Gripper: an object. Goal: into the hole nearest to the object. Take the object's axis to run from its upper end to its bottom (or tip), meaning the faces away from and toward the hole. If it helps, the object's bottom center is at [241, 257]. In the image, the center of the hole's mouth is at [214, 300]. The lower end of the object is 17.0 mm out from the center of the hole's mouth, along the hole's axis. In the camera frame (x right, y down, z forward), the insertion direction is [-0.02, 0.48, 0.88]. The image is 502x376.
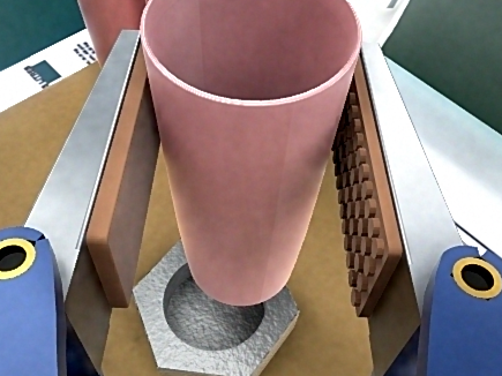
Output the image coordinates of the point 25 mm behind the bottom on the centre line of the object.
[242, 220]
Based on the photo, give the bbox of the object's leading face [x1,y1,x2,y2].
[188, 213, 292, 307]
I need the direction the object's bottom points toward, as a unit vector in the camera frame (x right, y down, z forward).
[-0.03, 0.47, 0.88]
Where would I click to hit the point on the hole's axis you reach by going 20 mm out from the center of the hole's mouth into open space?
[212, 277]
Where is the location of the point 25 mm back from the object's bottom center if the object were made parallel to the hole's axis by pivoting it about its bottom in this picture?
[242, 219]
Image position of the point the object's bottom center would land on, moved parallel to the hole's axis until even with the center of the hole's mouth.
[240, 278]
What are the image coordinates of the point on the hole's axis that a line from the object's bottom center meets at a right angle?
[213, 281]
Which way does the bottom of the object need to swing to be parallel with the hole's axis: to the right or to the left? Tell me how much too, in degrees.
0°
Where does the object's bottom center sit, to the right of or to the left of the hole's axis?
right
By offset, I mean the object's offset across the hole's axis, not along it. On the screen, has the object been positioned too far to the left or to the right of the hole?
It has been positioned too far to the right.
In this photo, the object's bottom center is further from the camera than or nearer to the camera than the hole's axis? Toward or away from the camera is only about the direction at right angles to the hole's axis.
further
